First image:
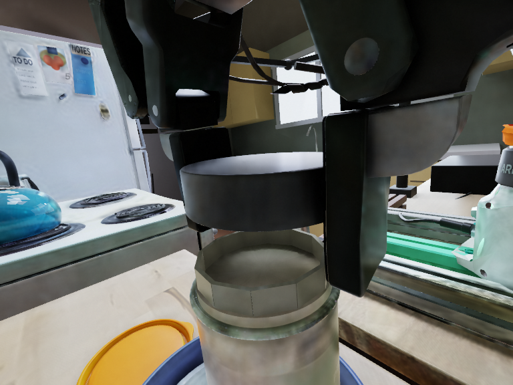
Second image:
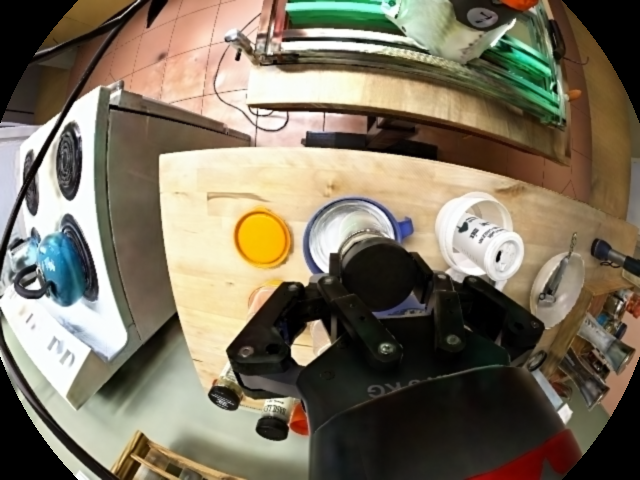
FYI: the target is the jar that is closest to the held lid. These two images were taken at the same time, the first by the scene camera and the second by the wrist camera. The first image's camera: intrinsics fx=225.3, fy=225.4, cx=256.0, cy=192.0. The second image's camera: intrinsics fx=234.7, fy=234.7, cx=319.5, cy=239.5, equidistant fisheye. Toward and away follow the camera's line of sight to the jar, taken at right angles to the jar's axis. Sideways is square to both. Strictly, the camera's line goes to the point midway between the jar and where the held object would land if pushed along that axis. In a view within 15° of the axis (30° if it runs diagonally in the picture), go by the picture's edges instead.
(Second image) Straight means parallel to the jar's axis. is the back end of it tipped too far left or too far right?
right
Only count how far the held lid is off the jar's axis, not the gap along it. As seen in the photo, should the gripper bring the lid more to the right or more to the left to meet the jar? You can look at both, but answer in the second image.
It should bring it more to the left.
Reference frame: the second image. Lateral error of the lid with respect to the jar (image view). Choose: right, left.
Right
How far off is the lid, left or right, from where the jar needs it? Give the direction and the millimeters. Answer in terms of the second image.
3.7 mm right
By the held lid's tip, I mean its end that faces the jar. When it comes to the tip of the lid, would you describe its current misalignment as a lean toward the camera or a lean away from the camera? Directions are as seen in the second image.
Toward
